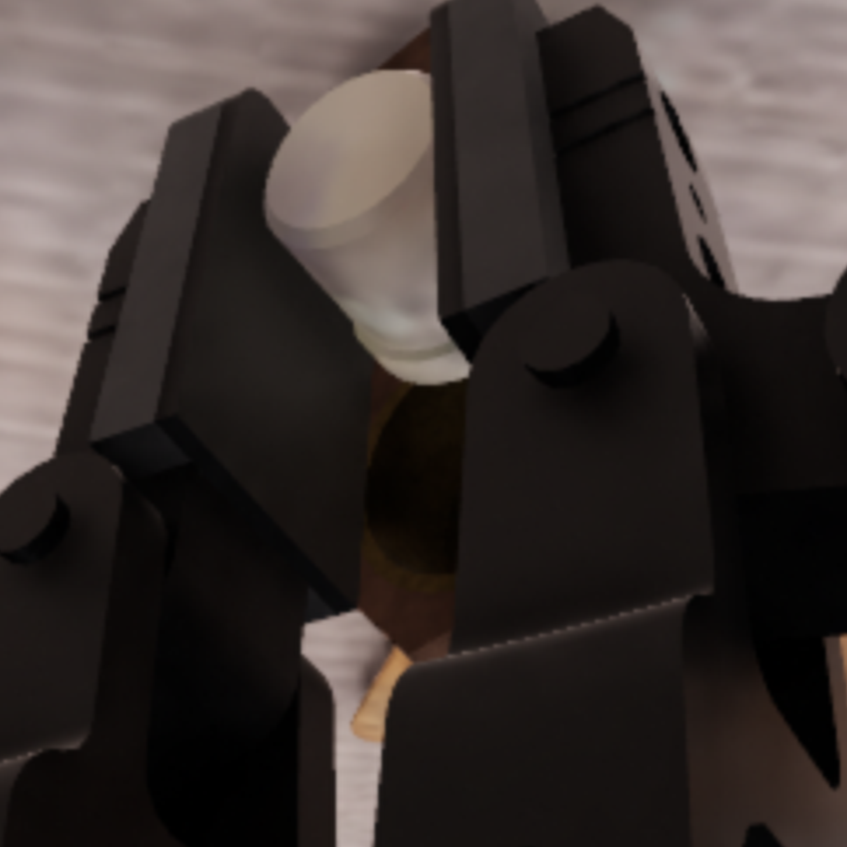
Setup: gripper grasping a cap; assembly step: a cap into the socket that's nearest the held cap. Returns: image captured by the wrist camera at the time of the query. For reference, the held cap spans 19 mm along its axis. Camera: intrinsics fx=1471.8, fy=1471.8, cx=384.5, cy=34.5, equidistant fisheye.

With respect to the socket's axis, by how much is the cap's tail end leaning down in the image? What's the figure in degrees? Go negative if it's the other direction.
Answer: -10
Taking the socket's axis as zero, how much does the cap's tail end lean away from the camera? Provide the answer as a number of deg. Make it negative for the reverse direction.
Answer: -7
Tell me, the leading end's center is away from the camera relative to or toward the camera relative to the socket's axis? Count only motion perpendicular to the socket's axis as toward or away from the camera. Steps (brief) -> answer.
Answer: Leading end at [464, 293], socket at [461, 456]
Gap along the axis ≈ 11.7 mm
Pushed straight in, it lands at [550, 360]
Its miss has a component of 15.6 px toward the camera
Scale that way ≈ 7.76 px/mm
Offset = 15.6 / 7.76 = 2.0 mm
Answer: Toward
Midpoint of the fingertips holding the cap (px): [402, 184]
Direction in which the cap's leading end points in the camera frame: [0.48, 0.69, 0.55]
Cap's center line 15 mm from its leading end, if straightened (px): [337, 194]
